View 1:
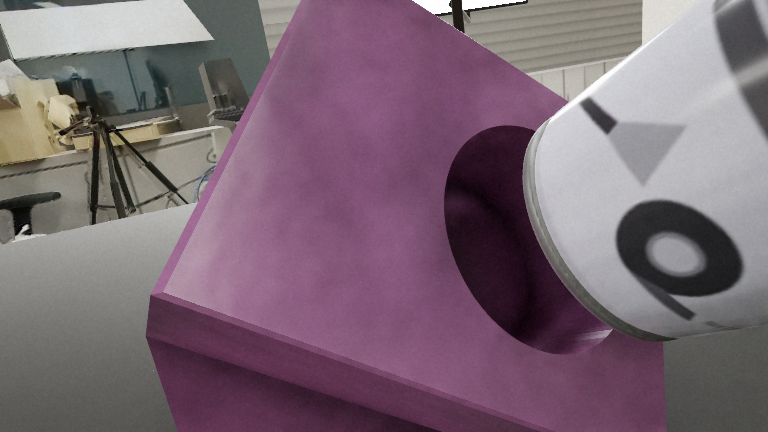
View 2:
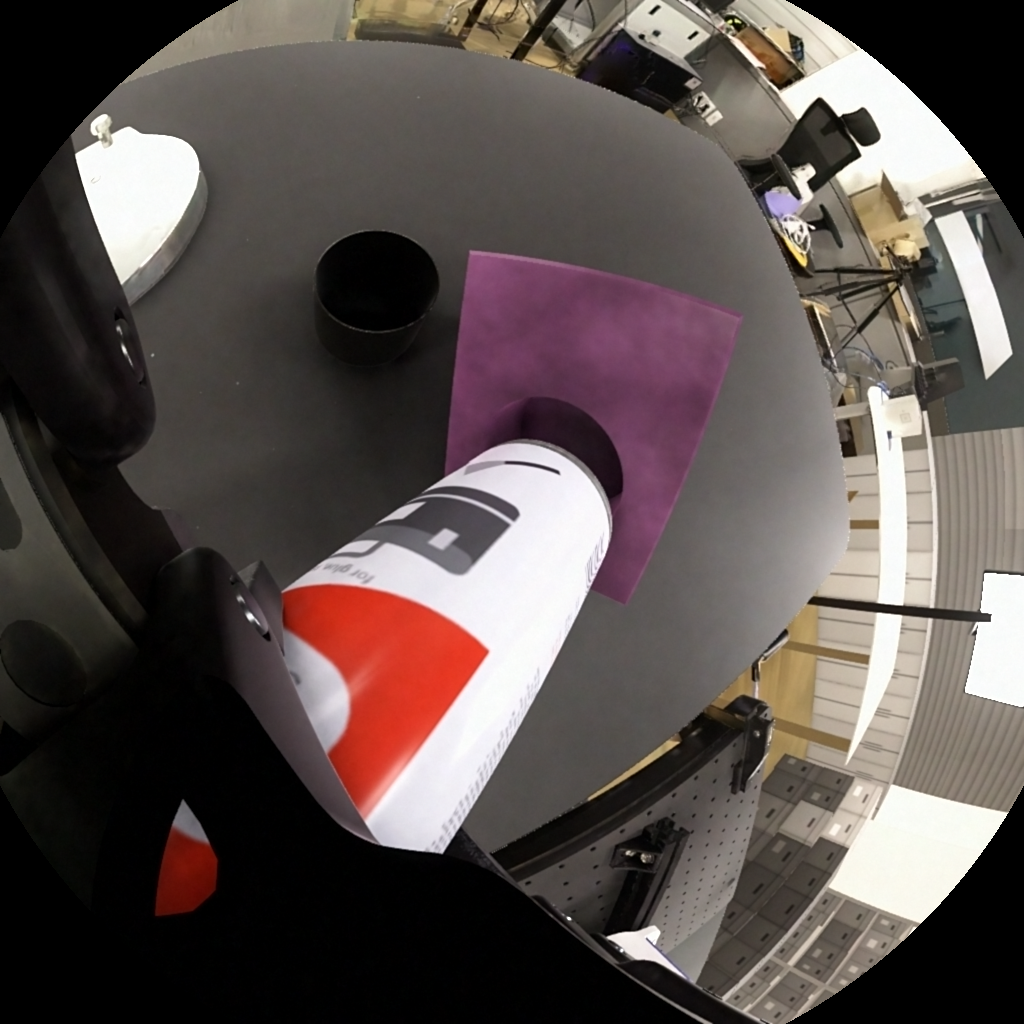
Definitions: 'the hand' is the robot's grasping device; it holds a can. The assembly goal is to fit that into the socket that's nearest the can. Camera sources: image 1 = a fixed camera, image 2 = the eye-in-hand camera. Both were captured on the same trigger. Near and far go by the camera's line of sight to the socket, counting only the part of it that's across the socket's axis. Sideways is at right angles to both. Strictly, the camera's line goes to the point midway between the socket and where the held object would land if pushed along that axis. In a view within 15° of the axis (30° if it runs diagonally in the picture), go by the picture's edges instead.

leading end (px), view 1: (618, 218)
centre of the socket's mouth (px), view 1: (544, 231)
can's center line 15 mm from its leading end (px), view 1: (684, 188)
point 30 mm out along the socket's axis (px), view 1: (670, 179)
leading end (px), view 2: (534, 515)
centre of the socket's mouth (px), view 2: (545, 474)
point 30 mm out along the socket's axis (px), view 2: (503, 514)
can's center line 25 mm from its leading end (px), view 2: (500, 554)
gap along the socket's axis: 1.20 cm
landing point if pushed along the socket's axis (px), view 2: (548, 500)
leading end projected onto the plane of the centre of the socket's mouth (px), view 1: (574, 234)
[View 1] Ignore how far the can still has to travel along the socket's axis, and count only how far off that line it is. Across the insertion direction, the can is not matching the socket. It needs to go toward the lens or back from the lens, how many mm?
Toward the lens, 9.2 mm.
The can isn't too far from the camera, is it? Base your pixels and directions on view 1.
Yes, it is.
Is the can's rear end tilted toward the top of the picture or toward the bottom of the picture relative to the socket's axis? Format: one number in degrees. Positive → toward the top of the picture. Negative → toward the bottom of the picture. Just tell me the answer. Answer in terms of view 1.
+4
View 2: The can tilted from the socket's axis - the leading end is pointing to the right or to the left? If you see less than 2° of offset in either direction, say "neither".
neither
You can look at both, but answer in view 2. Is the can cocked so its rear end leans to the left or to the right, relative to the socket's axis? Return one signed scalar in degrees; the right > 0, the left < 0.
+1
